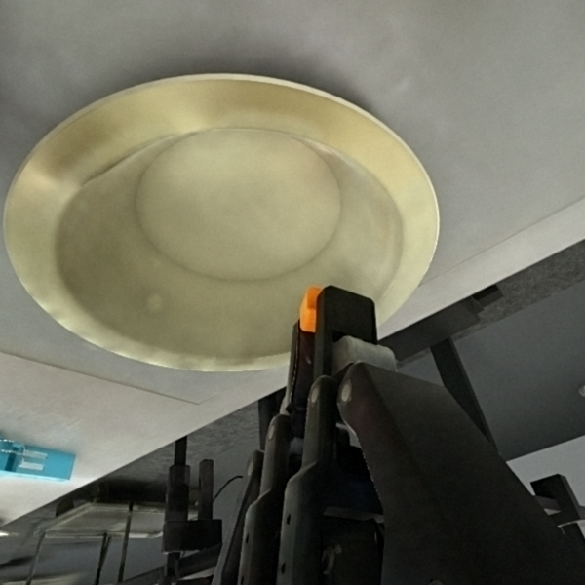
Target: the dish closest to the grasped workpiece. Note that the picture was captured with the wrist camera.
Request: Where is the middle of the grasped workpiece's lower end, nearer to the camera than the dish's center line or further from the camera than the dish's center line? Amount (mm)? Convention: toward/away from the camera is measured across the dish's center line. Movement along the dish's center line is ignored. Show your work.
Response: Leading end at (328,298), dish at (247,276)
Gap along the axis ≈ 12.7 mm
Pushed straight in, it lands at (323,274)
Its miss has a component of 7.5 px further from the camera
Scale that way ≈ 1.57 px/mm
Offset = 7.5 / 1.57 = 4.8 mm
Answer: 4.8 mm further

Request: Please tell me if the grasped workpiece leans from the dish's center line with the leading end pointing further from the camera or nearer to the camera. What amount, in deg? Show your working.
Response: If it were straight, the grasped workpiece would be seen about 54° from end-on
It's seen about 55° from end-on
Its back end leans 55 - 54 = 1° further from the camera, so its leading end points nearer to the camera
Answer: 1° nearer

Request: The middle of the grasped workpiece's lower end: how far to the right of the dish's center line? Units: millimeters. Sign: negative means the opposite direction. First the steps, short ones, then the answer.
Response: Leading end at (328,298), dish at (247,276)
Gap along the axis ≈ 12.7 mm
Pushed straight in, it lands at (323,274)
Its miss has a component of 75.0 px to the right
Scale that way ≈ 2.45 px/mm
Offset = 75.0 / 2.45 = 30.6 mm
Answer: 30.6
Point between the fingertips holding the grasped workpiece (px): (333,312)
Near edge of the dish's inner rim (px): (213,129)
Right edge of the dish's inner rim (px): (403,257)
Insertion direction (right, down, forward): [-0.17, -0.74, 0.65]
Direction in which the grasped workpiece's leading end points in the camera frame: [-0.13, -0.76, 0.63]
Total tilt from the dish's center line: 3°
